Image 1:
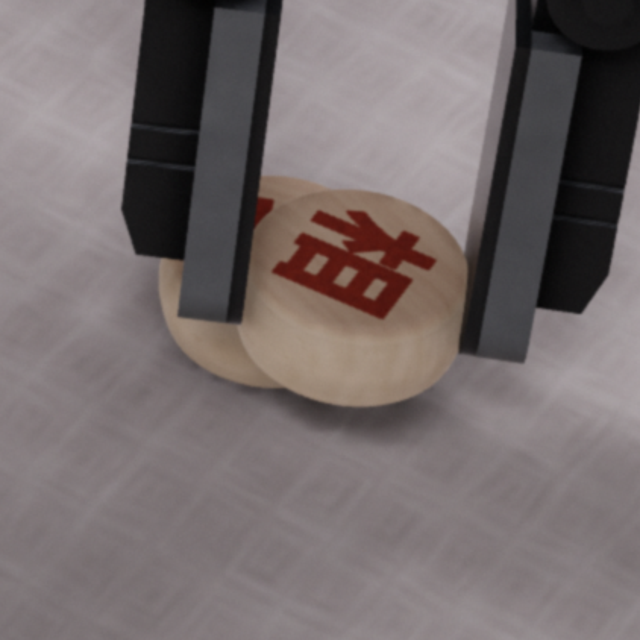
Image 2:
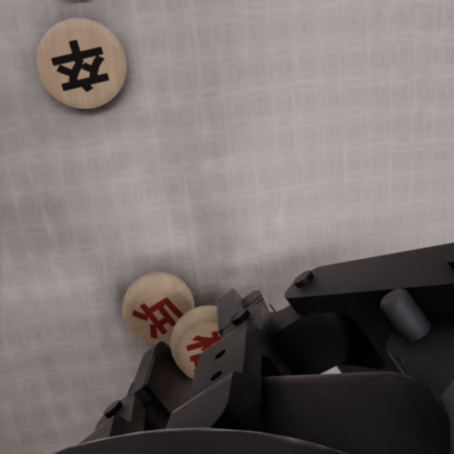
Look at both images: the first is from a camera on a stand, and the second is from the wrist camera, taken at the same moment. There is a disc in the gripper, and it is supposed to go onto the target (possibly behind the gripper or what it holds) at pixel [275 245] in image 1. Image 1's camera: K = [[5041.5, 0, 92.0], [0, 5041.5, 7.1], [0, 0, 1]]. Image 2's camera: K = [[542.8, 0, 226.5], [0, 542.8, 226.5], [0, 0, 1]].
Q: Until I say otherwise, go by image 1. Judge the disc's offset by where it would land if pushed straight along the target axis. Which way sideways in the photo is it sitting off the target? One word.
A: right

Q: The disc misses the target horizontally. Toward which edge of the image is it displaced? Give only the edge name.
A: right

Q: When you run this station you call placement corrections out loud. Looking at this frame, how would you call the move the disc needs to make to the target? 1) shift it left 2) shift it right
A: 1

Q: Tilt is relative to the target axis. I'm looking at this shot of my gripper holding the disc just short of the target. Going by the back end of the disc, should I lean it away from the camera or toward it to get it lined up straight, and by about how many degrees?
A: Toward the camera, 3°

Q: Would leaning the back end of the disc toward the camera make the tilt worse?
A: No

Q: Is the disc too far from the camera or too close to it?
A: Too close to the camera, by 14.9 mm.

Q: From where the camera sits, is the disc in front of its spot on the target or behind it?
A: in front

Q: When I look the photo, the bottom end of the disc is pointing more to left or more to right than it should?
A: left

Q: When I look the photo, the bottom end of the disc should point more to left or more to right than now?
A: right
